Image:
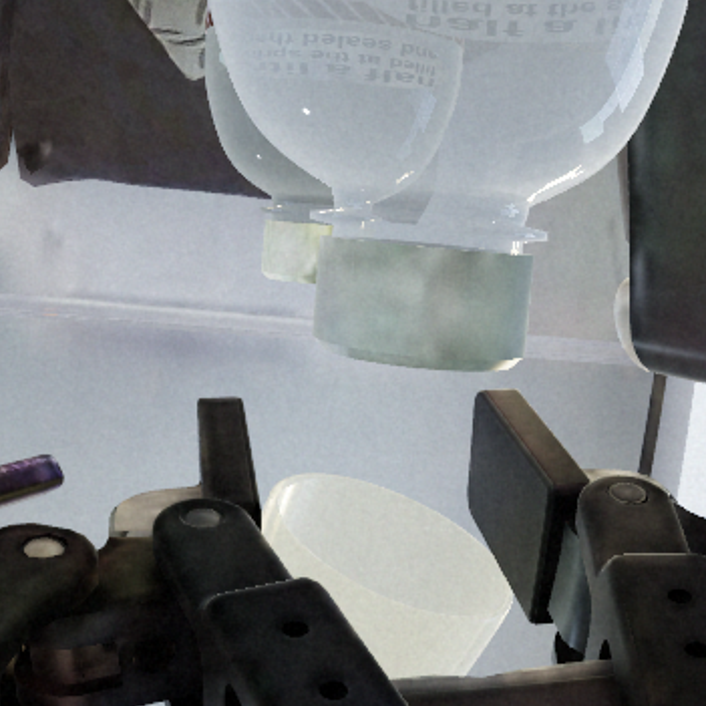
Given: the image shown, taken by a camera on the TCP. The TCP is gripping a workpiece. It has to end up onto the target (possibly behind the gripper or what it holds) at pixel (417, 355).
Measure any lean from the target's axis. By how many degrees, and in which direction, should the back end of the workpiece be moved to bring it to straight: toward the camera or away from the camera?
6.7°, toward the camera

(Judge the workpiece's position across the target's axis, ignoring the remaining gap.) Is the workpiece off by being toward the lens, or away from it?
Away from the lens, 15.8 mm.

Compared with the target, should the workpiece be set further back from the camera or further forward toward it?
Further forward

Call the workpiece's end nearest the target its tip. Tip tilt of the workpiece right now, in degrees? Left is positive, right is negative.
-17.8°

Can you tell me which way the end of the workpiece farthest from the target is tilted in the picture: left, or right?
Left

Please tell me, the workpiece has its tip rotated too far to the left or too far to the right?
Too far to the right.
